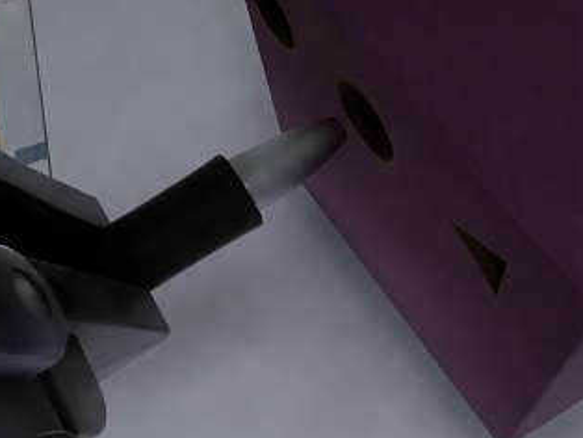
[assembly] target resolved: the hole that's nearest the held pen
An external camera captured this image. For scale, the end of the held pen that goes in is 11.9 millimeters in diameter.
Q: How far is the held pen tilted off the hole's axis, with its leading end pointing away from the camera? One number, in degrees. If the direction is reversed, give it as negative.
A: 0
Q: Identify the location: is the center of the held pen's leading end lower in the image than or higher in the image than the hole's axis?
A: higher
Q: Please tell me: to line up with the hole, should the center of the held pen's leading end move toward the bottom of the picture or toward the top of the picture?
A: down
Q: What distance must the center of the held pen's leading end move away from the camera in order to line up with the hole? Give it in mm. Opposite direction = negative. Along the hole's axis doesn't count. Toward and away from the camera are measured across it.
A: 3.7
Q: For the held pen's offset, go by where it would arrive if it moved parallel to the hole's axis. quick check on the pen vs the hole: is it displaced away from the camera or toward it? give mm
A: toward the camera, 3.7 mm
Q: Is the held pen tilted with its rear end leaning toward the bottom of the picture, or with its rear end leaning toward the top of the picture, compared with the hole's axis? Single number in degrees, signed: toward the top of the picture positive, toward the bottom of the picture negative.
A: 0
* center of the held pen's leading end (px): (341,127)
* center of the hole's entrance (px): (364,120)
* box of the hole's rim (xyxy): [337, 80, 393, 161]
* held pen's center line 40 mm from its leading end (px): (103,274)
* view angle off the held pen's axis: 76°
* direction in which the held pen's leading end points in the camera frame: [0.85, -0.52, 0.04]
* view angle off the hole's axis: 75°
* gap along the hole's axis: 4.3 mm
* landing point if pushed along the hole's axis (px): (366,111)
